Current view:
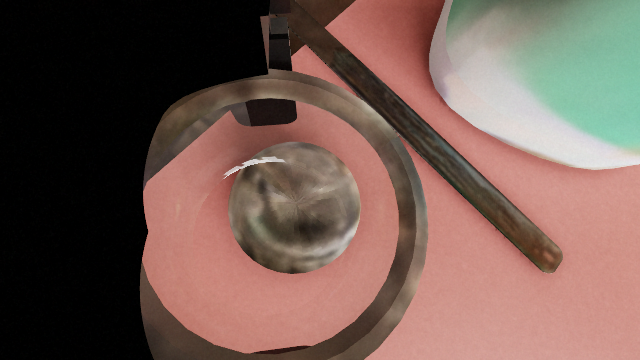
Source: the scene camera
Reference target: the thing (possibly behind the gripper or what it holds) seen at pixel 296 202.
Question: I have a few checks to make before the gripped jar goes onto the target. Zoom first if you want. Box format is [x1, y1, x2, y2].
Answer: [150, 100, 380, 330]
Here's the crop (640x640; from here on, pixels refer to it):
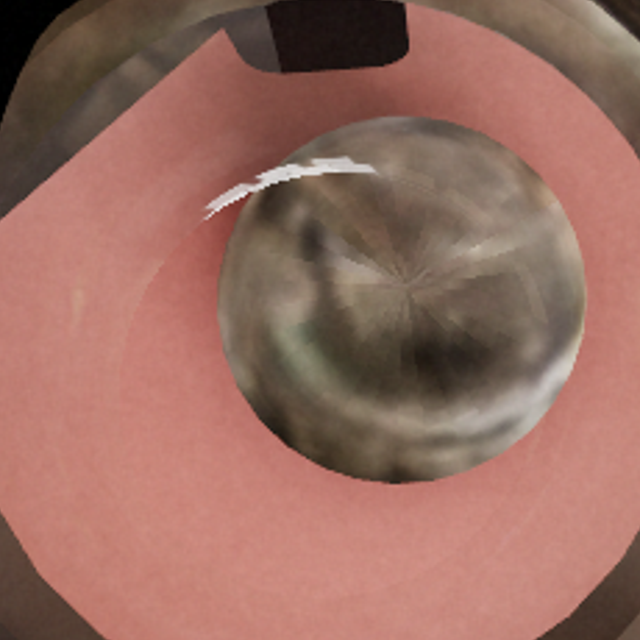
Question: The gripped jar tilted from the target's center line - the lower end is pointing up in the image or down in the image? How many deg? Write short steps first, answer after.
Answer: Lower end at (346, 363)
50 mm back along its center line: (369, 305)
If it were straight, that would be at (286, 371)
The difference has a component of 66.8 px up in the image
At about 11.27 px/mm, that's 66.8 / 11.27 = 5.9 mm
Its upper end leans asin(5.9 / 50) = 7° that way, so its lower end points down in the image
=> Down, 7 degrees
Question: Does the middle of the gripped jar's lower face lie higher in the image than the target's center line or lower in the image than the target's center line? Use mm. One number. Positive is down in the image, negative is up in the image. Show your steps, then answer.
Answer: Lower end at (346, 363), target at (407, 284)
Gap along the axis ≈ 7.1 mm
Pushed straight on, it lands at (350, 363)
Its miss has a component of 79.0 px down in the image
Scale that way ≈ 5.65 px/mm
Offset = 79.0 / 5.65 = 14.0 mm
=> 14.0
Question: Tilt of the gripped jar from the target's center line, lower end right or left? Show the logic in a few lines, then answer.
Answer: Lower end at (346, 363)
50 mm back along its center line: (369, 305)
If it were straight, that would be at (286, 371)
The difference has a component of 78.9 px right
At about 11.25 px/mm, that's 78.9 / 11.25 = 7.0 mm
Its upper end leans asin(7.0 / 50) = 8° that way, so its lower end points left
=> Left
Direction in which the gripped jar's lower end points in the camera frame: [-0.23, 0.31, 0.92]
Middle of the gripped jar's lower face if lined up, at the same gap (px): (406, 280)
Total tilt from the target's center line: 11 degrees
